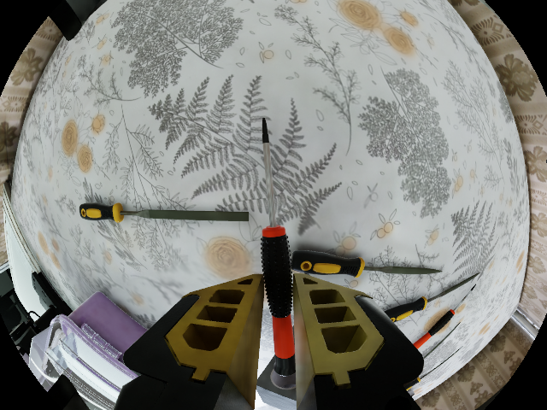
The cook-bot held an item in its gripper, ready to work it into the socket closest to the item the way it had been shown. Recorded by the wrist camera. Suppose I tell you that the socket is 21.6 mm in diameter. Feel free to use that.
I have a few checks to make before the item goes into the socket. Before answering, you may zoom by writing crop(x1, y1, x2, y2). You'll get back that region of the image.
crop(220, 290, 330, 400)
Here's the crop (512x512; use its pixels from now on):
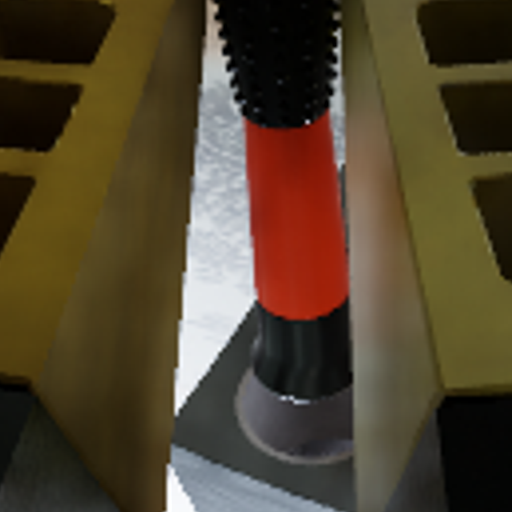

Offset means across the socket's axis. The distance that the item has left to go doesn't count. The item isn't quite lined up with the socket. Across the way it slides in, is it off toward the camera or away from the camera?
toward

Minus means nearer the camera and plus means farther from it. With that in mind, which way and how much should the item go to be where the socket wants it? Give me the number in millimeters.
+1.9 mm

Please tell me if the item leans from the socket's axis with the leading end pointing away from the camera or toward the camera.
Toward

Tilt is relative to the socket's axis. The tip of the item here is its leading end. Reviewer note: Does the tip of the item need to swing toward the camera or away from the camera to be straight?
The tip needs to swing 9° away from the camera.

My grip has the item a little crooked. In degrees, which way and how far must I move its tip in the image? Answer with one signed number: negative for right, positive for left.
-2°

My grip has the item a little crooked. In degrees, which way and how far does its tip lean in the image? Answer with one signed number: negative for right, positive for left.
2°
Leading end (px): [309, 363]
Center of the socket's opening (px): [315, 398]
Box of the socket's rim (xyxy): [243, 342, 387, 458]
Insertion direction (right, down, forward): [0.11, 0.96, 0.25]
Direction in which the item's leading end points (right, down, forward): [0.09, 0.99, 0.09]
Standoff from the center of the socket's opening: 15.5 mm
